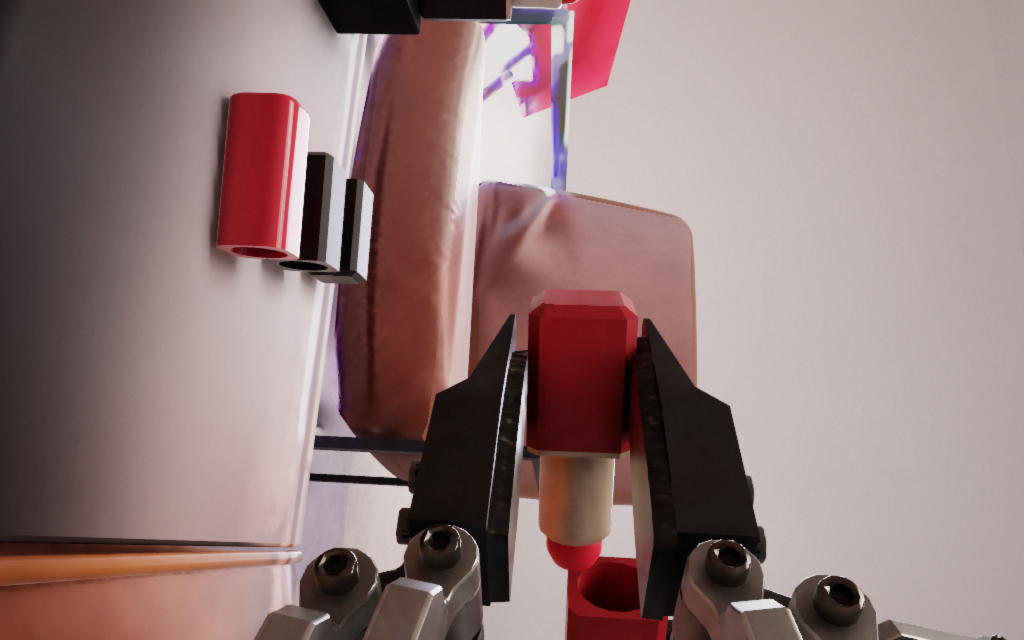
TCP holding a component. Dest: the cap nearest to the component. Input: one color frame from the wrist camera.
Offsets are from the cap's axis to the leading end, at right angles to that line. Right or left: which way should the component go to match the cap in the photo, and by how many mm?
Right, 9.3 mm

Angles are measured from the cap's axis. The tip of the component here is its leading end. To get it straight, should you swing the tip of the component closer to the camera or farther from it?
farther
